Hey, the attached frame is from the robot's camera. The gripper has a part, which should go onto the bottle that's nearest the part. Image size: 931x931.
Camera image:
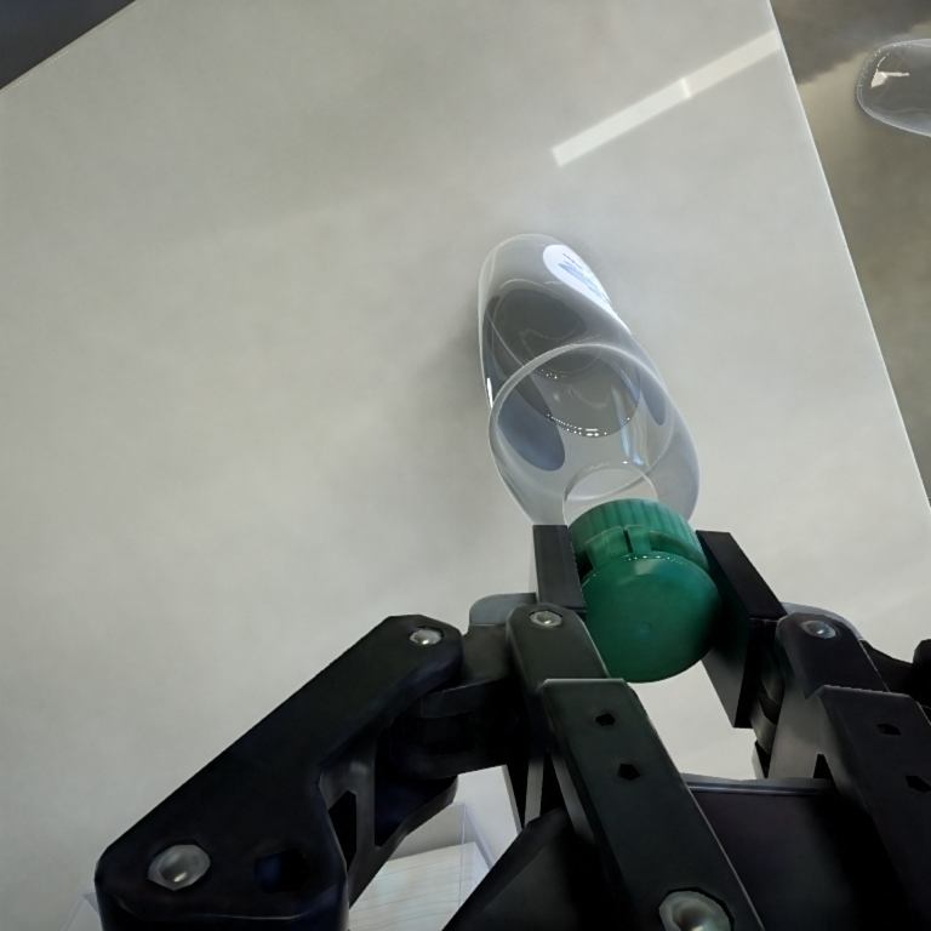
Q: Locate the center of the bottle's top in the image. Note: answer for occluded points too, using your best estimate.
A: (608, 503)
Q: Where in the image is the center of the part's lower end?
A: (626, 562)
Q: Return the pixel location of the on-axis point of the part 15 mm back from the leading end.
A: (638, 604)
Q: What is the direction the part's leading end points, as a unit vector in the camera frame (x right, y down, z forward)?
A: [0.02, -0.42, 0.91]
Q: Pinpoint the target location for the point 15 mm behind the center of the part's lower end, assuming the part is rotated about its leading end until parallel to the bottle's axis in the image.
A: (639, 604)
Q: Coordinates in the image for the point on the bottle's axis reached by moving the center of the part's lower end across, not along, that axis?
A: (634, 587)
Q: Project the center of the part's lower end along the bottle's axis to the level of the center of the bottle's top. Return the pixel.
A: (602, 482)
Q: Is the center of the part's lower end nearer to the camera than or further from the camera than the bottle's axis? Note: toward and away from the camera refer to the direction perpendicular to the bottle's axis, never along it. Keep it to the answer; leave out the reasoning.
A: nearer
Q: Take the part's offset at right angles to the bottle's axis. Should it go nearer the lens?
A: No
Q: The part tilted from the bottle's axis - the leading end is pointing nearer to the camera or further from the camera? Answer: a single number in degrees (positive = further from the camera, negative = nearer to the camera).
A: 0
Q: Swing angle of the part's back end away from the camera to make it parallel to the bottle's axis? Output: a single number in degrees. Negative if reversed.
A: 0
